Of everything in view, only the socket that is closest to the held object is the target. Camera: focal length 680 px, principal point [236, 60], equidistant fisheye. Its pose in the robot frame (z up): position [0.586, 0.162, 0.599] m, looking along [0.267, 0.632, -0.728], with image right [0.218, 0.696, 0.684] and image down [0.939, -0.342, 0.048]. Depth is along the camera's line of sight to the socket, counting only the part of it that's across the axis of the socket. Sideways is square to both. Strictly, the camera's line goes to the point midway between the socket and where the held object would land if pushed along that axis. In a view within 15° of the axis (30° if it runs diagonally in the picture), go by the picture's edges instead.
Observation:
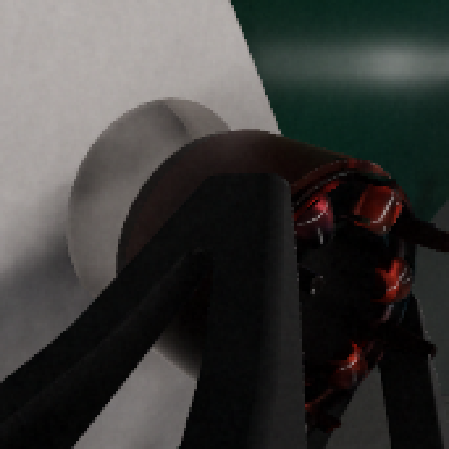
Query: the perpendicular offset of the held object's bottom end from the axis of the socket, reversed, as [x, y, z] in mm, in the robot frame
[-2.1, 1.9, 0.0]
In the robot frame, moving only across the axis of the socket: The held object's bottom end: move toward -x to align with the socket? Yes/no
yes
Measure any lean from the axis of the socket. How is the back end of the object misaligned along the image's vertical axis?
Tilted down
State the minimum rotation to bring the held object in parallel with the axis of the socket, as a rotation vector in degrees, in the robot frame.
[-4, -4, 0]
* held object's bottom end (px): [214, 243]
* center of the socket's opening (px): [166, 211]
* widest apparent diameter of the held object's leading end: 227 px
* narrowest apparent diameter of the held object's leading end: 163 px
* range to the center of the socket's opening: 15.0 cm
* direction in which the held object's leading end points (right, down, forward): [-0.65, -0.13, 0.75]
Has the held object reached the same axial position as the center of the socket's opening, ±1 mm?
no
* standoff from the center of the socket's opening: 17 mm
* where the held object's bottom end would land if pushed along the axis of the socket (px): [162, 224]
